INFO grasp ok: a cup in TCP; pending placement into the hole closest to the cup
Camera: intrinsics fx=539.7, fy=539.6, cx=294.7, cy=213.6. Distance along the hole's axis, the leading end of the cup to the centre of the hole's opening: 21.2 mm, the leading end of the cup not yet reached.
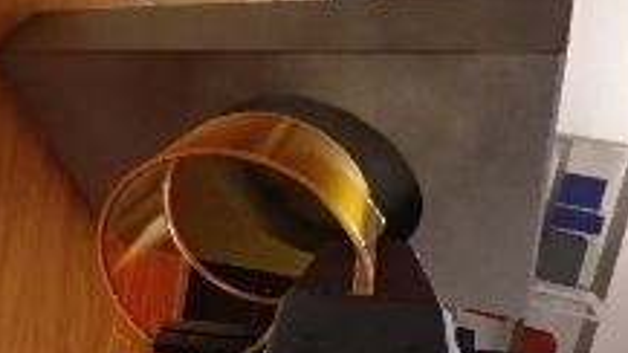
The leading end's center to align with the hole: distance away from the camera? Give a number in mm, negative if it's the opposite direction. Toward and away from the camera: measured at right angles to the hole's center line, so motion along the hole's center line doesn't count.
1.1
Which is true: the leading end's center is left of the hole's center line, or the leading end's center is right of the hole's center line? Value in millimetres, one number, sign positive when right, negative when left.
-9.5
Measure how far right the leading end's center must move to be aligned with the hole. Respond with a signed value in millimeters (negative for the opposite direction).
9.5
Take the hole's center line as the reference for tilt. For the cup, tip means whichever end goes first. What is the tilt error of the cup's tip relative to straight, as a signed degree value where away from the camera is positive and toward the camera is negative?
+22.0°
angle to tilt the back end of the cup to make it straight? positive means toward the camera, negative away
-22.0°
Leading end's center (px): (266, 215)
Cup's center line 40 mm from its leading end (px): (230, 282)
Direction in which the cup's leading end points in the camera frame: [0.22, -0.49, 0.85]
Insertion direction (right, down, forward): [0.36, -0.73, 0.58]
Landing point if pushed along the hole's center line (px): (287, 175)
